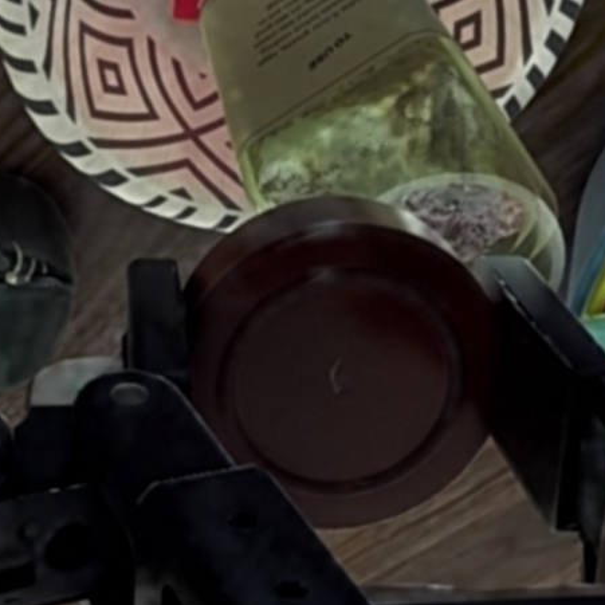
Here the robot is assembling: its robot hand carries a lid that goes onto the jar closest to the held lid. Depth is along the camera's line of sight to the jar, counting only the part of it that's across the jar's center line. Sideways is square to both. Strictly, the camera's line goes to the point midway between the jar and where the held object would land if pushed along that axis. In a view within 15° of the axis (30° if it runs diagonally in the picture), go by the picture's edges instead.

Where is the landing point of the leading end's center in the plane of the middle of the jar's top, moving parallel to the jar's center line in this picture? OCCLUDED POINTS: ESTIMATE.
(303, 280)
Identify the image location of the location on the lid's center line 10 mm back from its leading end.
(337, 378)
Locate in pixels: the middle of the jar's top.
(439, 279)
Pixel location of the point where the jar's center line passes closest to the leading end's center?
(470, 343)
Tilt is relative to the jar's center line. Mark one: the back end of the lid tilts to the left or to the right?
right
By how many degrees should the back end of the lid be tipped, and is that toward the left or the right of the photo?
4°, toward the left.
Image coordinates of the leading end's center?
(323, 345)
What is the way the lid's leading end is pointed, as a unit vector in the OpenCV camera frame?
[-0.01, -0.32, 0.95]
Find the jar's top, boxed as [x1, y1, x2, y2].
[316, 172, 564, 374]
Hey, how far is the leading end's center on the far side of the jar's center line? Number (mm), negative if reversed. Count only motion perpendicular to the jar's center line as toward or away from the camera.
-9
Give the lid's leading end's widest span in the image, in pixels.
316 px
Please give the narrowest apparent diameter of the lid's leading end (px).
283 px
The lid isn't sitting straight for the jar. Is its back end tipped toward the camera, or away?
Toward
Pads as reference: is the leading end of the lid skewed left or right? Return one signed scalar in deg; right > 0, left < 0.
0
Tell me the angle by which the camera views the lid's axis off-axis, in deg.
28 deg
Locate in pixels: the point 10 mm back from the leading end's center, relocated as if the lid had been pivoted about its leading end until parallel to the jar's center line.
(338, 392)
